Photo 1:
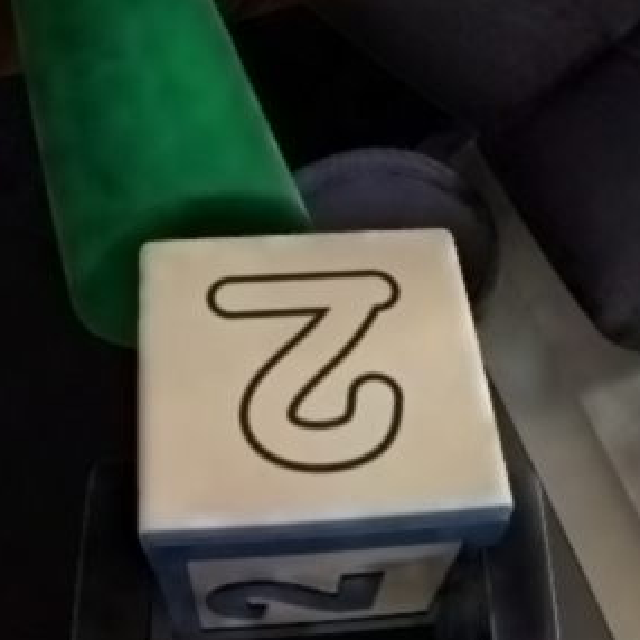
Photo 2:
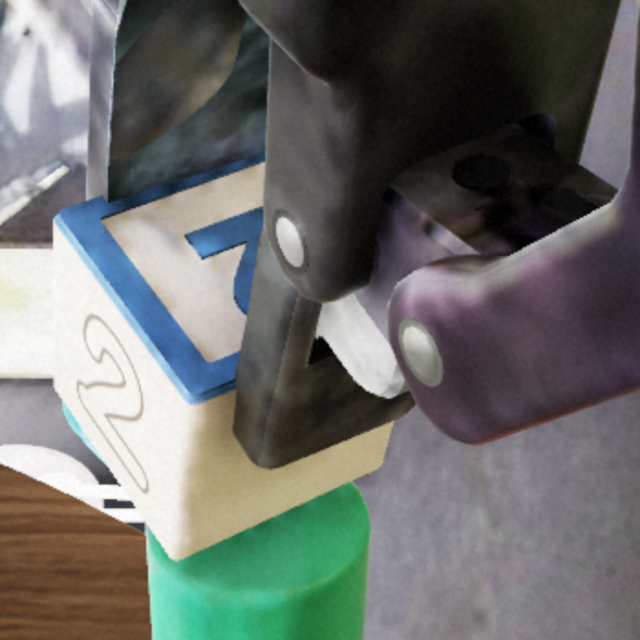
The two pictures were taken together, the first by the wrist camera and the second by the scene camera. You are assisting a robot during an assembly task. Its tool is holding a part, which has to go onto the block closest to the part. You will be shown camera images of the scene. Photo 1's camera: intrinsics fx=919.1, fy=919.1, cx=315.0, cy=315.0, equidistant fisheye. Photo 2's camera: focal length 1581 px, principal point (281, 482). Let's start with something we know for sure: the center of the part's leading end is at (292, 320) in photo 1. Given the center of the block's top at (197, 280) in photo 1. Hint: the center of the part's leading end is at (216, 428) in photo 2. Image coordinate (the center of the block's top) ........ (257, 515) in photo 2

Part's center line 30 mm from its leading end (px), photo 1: (320, 582)
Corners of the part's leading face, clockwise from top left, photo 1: (138, 237), (452, 223), (410, 383), (165, 397)
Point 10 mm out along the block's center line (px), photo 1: (222, 351)
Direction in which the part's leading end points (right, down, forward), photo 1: [-0.10, -0.82, 0.57]
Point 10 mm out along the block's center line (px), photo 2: (256, 455)
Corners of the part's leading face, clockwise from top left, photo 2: (51, 387), (255, 306), (384, 469), (172, 566)
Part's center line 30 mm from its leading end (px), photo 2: (238, 262)
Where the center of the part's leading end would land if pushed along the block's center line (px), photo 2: (219, 480)
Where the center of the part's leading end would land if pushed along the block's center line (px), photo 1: (268, 259)
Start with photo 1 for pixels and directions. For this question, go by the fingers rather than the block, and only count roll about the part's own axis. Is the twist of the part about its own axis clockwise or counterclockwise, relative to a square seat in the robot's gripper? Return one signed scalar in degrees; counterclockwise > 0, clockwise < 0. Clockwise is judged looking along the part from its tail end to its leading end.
1
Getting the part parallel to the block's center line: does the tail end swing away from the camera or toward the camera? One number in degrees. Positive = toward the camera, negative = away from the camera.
-4
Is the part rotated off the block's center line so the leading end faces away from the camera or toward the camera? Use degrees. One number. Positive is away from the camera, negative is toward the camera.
4
